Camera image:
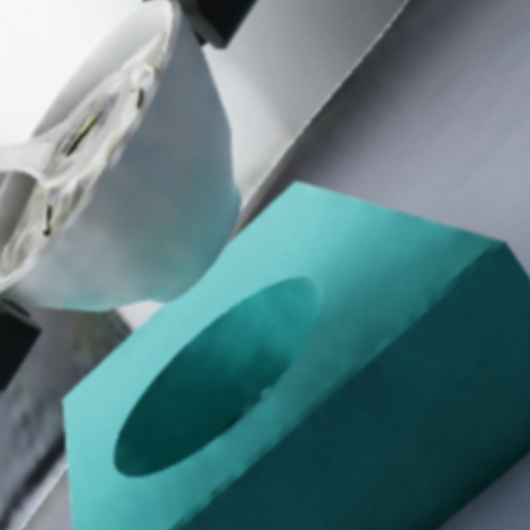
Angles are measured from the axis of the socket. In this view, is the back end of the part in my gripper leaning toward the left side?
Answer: Yes
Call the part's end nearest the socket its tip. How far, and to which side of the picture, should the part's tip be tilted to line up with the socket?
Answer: 11° to the left
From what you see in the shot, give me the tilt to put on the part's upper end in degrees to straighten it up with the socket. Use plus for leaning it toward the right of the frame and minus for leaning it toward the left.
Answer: 11°
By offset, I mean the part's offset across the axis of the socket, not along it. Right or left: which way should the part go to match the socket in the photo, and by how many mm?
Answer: Left, 11 mm
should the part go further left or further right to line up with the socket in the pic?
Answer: further left
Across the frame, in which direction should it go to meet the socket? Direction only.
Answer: left
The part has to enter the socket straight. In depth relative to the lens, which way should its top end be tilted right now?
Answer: Away from the lens
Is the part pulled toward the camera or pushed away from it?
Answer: pulled
